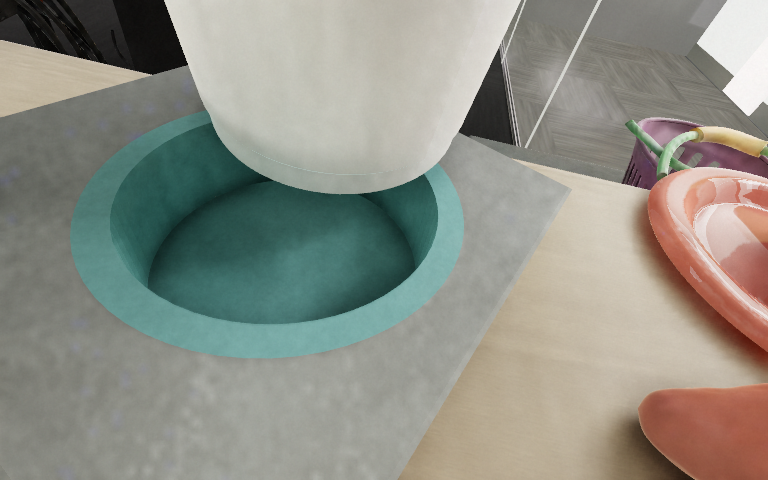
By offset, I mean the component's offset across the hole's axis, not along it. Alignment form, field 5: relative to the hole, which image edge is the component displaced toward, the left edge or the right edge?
Right edge

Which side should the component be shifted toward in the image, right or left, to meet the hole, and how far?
Left, 11.2 mm

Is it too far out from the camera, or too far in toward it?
Too far out from the camera, 29.2 mm.

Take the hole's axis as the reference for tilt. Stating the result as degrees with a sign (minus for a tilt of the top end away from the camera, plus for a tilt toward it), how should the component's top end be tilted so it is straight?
-10°

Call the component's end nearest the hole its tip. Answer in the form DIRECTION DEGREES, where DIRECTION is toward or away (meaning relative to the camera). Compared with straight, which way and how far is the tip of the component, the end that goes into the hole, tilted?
away 10
